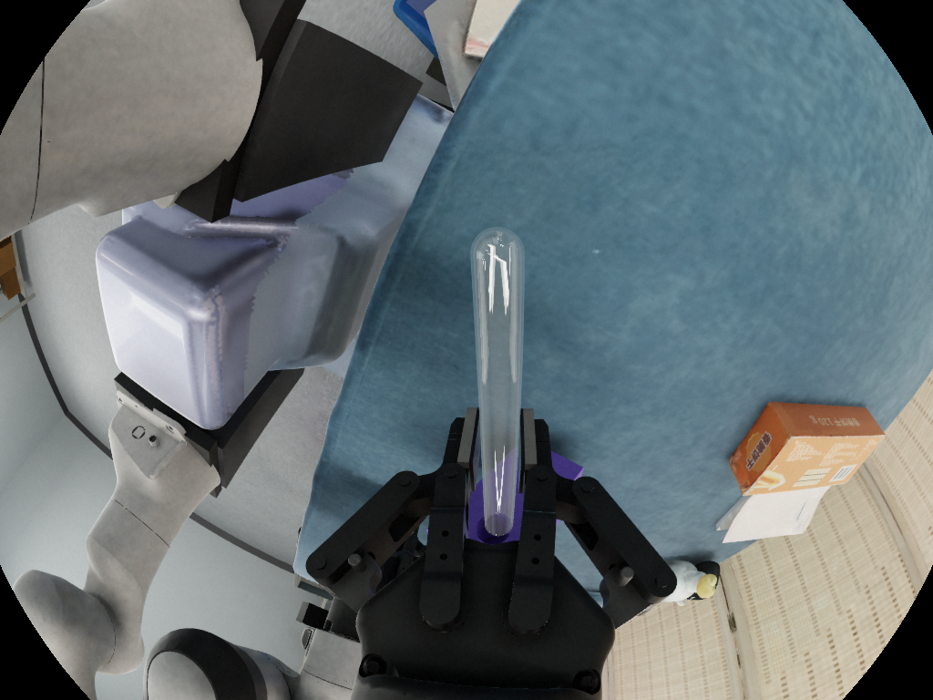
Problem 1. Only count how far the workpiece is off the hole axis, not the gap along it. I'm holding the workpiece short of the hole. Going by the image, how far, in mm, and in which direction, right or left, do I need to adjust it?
4.0 mm, left
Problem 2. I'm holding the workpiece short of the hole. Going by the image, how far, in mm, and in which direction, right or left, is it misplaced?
4.0 mm, right
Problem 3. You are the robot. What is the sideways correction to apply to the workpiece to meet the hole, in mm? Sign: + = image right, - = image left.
-4.0 mm
